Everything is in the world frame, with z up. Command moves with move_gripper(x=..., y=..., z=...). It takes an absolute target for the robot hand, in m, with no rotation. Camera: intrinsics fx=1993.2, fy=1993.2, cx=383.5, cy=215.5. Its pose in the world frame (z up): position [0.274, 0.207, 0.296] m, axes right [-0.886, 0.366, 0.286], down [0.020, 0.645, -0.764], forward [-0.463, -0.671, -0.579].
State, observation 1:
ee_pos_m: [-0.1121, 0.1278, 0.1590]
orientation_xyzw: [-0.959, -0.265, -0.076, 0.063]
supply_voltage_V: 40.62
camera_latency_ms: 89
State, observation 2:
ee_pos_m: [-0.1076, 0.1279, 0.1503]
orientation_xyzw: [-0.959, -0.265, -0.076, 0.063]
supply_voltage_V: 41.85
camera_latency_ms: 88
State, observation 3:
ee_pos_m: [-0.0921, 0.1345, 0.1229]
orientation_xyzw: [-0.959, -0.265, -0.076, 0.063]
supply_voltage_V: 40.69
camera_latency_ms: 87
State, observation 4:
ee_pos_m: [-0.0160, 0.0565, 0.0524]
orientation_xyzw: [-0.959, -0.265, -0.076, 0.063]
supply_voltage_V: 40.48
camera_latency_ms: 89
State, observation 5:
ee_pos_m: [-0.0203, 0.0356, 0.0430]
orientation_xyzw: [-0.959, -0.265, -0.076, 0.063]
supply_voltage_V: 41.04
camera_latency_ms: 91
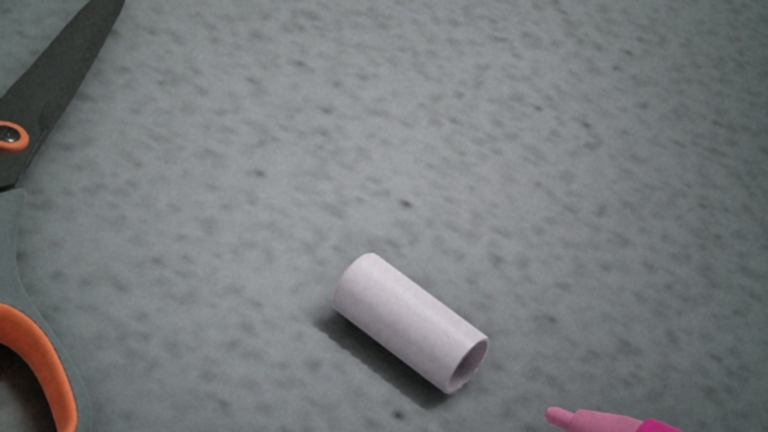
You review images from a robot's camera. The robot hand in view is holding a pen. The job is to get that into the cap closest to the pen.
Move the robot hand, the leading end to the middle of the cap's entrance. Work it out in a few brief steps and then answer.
Now at [-0.0203, 0.0356, 0.0430]
Move by [0.0087, -0.0217, -0.0058]
x: -0.0203 + 0.0087 = -0.0116
y: 0.0356 - 0.0217 = 0.0139
z: 0.0430 - 0.0058 = 0.0372
Answer: move_gripper(x=-0.0116, y=0.0139, z=0.0372)
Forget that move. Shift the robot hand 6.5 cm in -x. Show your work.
Now at [-0.0203, 0.0356, 0.0430]
Move by [-0.0650, 0.0000, 0.0000]
x: -0.0203 - 0.0650 = -0.0853
y: 0.0356 + 0.0000 = 0.0356
z: 0.0430 + 0.0000 = 0.0430
Answer: move_gripper(x=-0.0853, y=0.0356, z=0.0430)
